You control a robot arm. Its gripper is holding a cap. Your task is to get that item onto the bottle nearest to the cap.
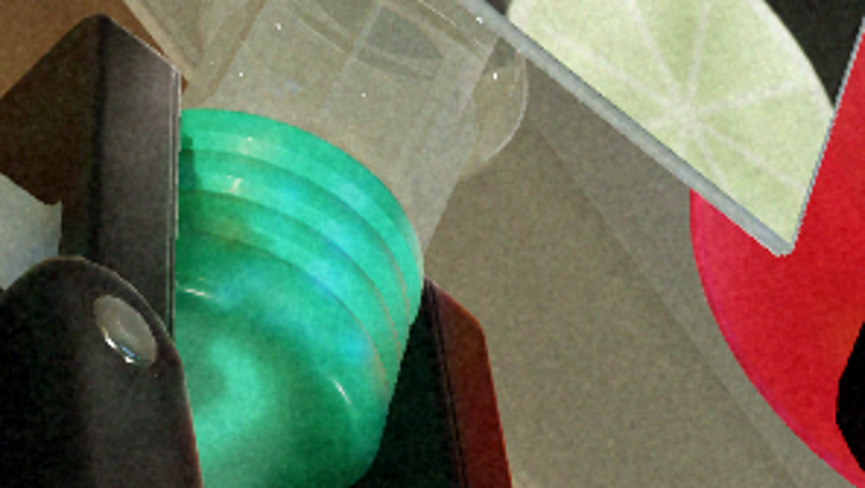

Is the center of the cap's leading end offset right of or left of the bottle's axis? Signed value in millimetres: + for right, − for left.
-1.6

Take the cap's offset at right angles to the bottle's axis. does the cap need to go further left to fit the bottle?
no

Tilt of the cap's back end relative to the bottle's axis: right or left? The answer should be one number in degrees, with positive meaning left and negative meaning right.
-7

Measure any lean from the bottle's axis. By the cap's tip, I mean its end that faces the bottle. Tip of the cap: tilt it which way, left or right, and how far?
7° to the right
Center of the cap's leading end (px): (246, 232)
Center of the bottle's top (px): (288, 200)
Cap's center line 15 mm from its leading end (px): (192, 395)
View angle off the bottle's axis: 50°
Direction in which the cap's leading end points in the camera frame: [0.25, -0.68, 0.69]
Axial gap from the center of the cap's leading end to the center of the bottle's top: 4.1 mm
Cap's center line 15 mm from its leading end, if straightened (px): (166, 387)
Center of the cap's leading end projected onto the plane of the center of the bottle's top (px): (266, 193)
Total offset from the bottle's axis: 1.7 mm
